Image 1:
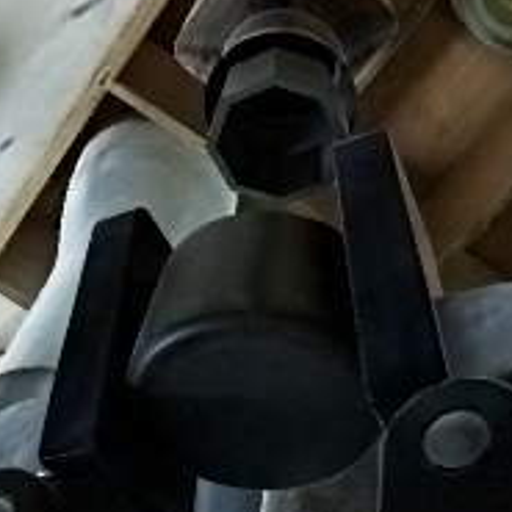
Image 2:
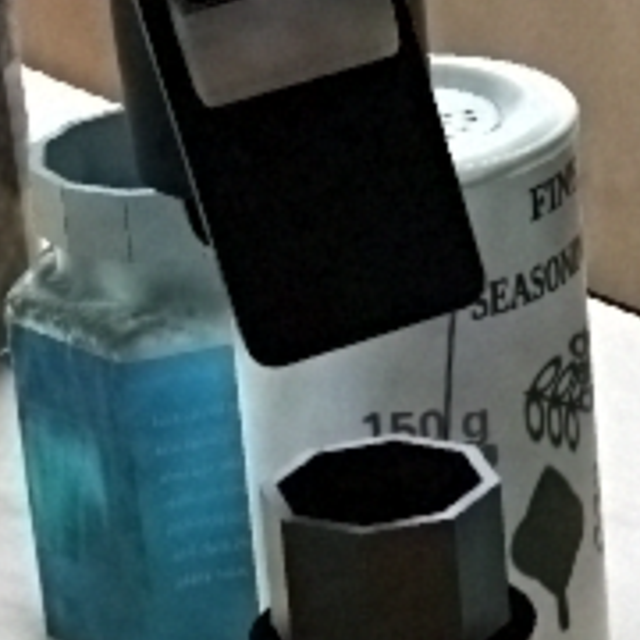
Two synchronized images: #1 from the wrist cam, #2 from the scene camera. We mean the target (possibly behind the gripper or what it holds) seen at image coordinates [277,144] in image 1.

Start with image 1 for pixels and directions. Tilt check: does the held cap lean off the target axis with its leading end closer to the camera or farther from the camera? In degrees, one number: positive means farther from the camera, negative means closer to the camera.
-1
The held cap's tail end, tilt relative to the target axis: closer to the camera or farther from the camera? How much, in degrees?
Farther, 1°
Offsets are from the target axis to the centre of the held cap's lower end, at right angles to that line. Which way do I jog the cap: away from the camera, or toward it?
toward
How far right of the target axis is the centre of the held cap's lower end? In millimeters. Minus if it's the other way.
0.3
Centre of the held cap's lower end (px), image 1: (269, 304)
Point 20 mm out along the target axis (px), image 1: (273, 210)
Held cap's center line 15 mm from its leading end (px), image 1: (260, 393)
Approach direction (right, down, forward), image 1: [0.10, -0.34, 0.94]
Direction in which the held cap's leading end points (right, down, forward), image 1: [0.11, -0.35, 0.93]
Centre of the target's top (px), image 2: (379, 482)
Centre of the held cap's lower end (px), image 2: (285, 152)
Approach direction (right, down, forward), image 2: [0.04, 0.92, 0.39]
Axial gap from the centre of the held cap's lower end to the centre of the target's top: 32.2 mm
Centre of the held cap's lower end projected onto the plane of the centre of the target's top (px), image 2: (315, 482)
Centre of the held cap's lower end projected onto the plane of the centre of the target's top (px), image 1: (277, 178)
